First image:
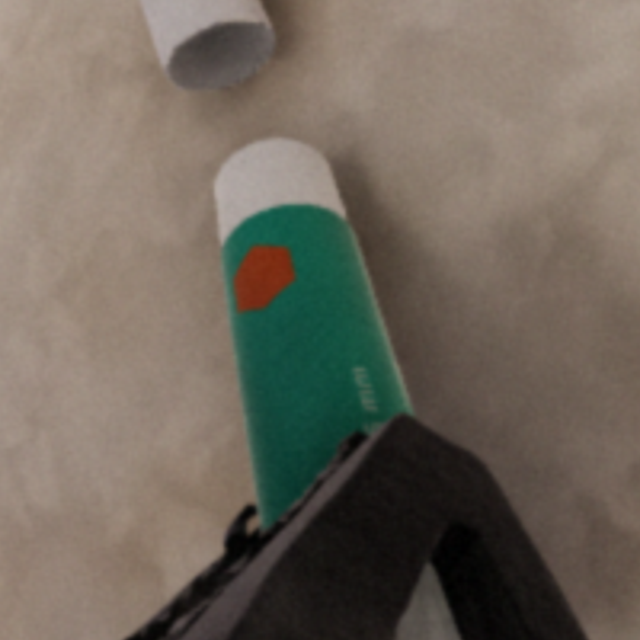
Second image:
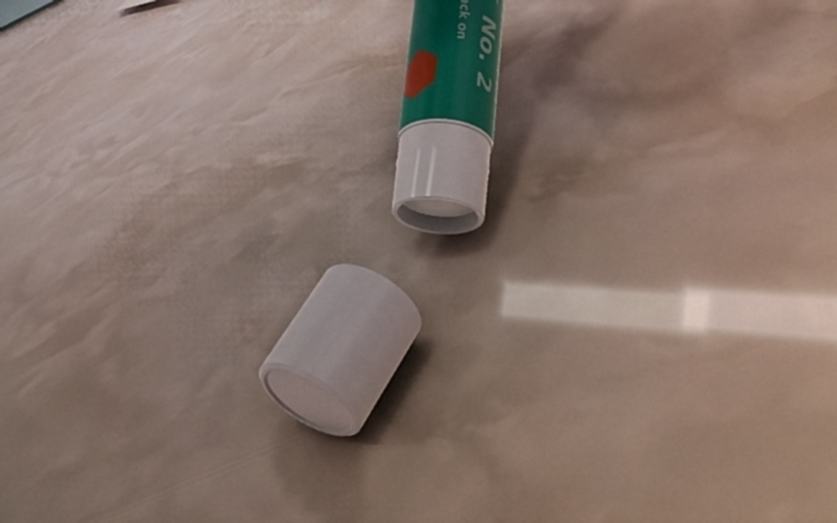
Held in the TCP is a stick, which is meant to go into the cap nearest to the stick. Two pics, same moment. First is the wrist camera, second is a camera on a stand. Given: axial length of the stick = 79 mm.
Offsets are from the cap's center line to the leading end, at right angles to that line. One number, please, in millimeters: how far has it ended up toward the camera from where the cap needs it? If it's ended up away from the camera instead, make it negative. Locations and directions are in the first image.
-2 mm

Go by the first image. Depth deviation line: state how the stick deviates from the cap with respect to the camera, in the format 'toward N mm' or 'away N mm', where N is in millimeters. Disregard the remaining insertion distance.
away 2 mm

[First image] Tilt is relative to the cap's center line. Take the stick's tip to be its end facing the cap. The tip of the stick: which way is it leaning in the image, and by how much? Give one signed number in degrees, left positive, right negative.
-6°

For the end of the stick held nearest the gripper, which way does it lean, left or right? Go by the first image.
left

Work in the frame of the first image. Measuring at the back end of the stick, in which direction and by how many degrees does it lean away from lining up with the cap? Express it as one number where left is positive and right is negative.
+6°

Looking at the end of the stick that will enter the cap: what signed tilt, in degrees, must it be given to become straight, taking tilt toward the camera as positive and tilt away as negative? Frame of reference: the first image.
26°

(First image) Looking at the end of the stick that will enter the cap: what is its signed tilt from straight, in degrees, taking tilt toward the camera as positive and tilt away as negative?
-26°
